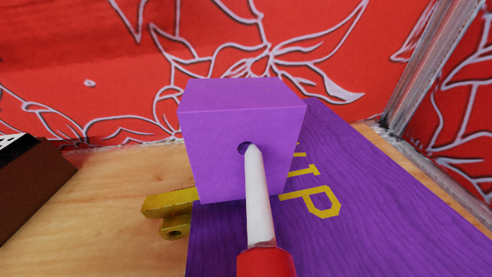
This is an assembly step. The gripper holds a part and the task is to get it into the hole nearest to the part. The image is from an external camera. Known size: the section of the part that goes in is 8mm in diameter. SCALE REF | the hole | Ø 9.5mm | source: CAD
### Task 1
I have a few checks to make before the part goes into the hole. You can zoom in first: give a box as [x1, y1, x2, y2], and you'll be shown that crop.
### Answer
[190, 110, 300, 220]
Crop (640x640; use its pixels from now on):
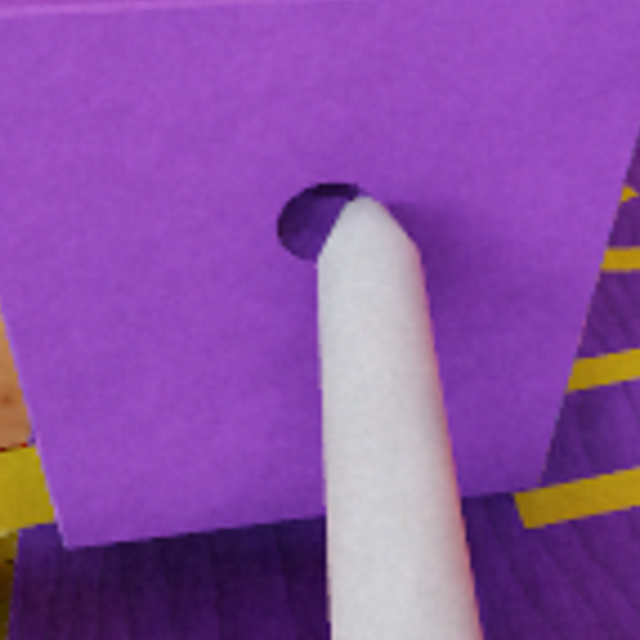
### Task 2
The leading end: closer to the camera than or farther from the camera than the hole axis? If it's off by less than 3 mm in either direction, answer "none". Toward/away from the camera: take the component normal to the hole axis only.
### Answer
Closer
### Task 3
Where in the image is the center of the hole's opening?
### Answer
(328, 223)
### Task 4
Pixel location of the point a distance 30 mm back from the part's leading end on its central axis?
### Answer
(398, 561)
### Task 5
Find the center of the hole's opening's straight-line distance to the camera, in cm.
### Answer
8.4 cm
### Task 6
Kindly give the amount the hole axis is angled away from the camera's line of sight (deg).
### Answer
42.3 degrees
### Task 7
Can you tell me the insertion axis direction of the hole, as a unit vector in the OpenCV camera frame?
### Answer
[-0.16, -0.61, 0.78]
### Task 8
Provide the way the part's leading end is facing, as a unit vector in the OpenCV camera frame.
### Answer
[-0.03, -0.62, 0.78]
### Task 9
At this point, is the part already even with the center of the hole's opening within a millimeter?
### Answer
No
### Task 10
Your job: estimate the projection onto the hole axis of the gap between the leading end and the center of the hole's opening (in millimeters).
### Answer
5.1 mm
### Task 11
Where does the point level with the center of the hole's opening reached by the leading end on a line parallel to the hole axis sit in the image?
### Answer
(352, 175)
